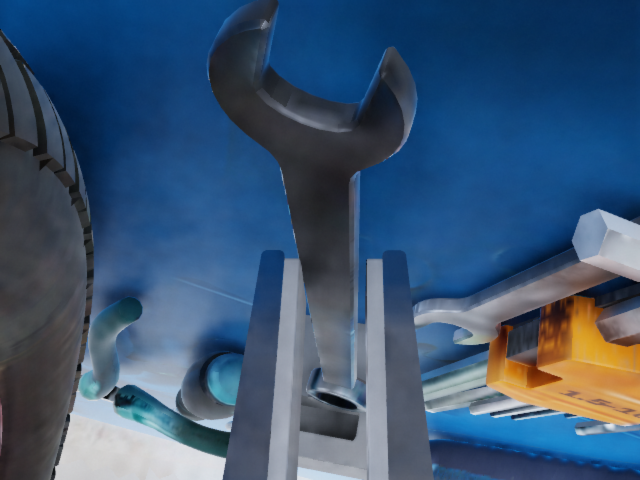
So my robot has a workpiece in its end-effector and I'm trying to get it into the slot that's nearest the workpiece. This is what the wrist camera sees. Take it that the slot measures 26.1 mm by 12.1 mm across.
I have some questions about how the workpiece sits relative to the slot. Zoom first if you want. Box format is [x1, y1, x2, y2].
[230, 250, 460, 480]
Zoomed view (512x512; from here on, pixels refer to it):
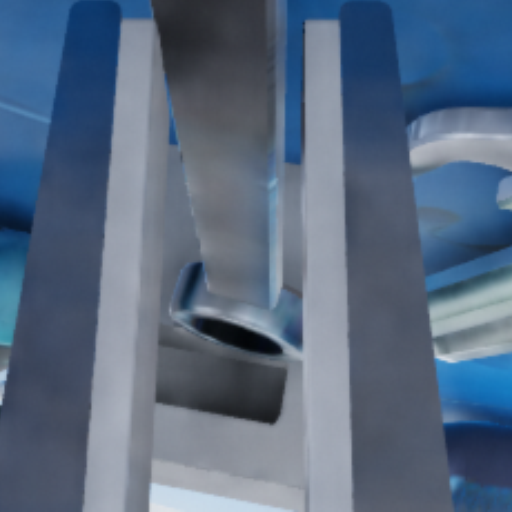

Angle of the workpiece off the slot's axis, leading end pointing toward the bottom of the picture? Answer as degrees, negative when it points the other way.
0

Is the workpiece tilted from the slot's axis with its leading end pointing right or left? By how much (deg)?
1° left

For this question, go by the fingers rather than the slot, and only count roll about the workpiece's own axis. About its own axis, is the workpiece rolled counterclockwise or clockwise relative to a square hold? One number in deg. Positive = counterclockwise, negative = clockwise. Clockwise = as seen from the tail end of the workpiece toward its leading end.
-16

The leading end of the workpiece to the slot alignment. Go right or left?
Left

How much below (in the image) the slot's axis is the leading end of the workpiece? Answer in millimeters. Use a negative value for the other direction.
-5.1

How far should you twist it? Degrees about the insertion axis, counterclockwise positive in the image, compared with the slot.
+6

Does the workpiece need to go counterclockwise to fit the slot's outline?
Yes
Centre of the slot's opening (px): [202, 370]
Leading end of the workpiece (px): [247, 330]
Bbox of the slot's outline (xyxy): [112, 318, 291, 425]
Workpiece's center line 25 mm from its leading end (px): [241, 287]
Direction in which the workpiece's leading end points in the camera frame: [0.06, 0.46, 0.89]
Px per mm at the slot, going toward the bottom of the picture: 6.5
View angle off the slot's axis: 12°

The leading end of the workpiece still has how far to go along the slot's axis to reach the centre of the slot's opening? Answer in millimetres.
Unclear from nearly end-on: probably 0 to 12 mm. A look from the side would help.
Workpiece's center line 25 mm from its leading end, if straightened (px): [239, 288]
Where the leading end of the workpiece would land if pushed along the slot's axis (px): [248, 336]
